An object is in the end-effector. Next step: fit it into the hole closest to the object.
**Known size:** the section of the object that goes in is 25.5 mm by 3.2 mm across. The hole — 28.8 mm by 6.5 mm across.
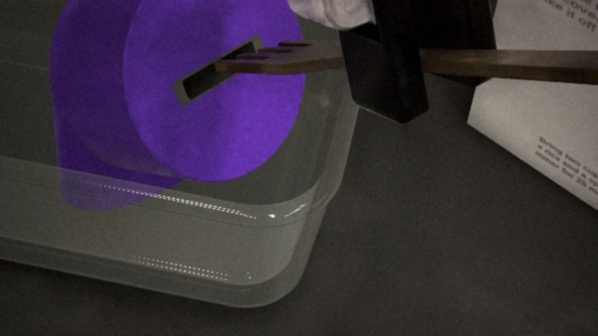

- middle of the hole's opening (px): (221, 70)
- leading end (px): (251, 55)
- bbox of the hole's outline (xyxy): [181, 40, 258, 100]
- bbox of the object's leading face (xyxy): [213, 40, 288, 72]
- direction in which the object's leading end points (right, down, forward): [-0.49, -0.09, 0.87]
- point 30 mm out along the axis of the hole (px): (284, 73)
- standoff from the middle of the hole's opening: 17.1 mm
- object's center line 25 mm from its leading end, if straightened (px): (307, 58)
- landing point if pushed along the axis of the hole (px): (216, 54)

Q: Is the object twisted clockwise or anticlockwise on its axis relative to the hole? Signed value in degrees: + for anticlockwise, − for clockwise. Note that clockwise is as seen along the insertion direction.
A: -9.6

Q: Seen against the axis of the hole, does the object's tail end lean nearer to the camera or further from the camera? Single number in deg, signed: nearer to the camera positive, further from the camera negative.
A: 11.1

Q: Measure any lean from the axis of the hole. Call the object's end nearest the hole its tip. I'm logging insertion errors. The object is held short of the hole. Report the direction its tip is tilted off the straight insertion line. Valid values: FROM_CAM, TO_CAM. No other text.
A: FROM_CAM

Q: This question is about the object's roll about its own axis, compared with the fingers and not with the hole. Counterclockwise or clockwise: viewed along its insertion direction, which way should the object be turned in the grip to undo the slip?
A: It should be turned counterclockwise in the grip.

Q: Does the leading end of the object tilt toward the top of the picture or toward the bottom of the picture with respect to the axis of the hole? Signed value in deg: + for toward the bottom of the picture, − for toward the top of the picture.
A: 0.1

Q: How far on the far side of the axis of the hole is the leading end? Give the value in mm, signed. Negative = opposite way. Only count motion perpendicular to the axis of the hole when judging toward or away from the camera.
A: -1.9

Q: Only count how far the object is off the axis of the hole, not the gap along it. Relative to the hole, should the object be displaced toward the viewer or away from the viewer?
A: Away from the viewer
